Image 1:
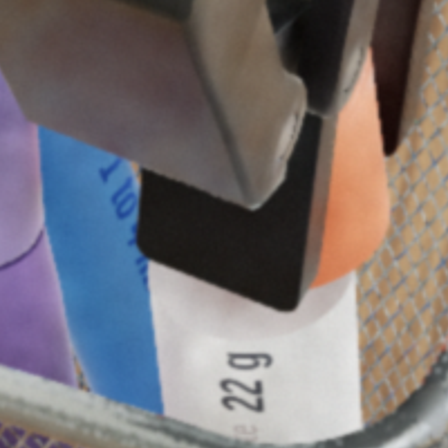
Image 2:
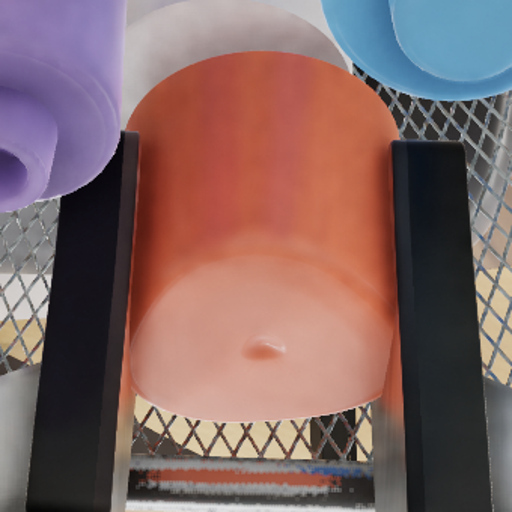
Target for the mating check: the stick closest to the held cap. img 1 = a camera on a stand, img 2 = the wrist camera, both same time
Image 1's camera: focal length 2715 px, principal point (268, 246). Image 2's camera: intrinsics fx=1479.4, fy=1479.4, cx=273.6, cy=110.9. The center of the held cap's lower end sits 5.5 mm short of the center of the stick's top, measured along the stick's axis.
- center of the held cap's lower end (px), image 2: (261, 152)
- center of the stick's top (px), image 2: (224, 93)
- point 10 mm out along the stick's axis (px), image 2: (220, 167)
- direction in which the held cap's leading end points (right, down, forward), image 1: [0.08, 0.73, 0.68]

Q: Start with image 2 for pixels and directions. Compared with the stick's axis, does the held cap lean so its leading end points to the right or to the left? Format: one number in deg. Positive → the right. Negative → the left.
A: -1.4
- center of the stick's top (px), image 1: (250, 264)

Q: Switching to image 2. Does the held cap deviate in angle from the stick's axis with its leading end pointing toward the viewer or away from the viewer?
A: away
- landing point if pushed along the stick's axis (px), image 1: (281, 248)
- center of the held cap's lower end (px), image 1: (279, 218)
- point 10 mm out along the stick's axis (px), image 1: (246, 208)
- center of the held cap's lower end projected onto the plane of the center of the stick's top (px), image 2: (262, 112)

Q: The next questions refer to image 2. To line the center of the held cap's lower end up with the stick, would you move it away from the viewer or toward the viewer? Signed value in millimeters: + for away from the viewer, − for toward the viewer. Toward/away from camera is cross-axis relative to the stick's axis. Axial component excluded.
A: -2.5

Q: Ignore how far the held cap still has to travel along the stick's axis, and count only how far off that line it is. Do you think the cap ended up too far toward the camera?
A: No

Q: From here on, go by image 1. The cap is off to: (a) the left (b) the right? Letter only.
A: b

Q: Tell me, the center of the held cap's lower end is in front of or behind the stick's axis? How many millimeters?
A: behind, 2.4 mm

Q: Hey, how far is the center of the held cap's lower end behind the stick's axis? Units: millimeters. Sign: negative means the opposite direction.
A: 2.4
